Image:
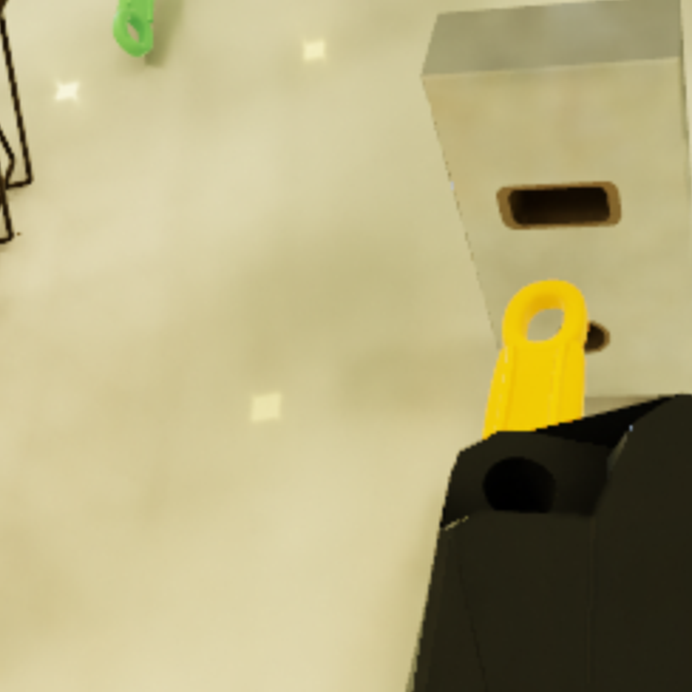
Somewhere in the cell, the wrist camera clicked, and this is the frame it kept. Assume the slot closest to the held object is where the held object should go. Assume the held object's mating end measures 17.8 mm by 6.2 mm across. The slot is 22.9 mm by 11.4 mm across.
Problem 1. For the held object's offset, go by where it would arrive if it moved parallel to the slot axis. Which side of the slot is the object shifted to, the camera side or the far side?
The far side, 4.5 mm.
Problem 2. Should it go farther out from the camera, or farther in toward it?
Farther in toward the camera, 4.5 mm.
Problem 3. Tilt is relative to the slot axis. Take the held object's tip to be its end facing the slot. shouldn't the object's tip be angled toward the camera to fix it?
yes
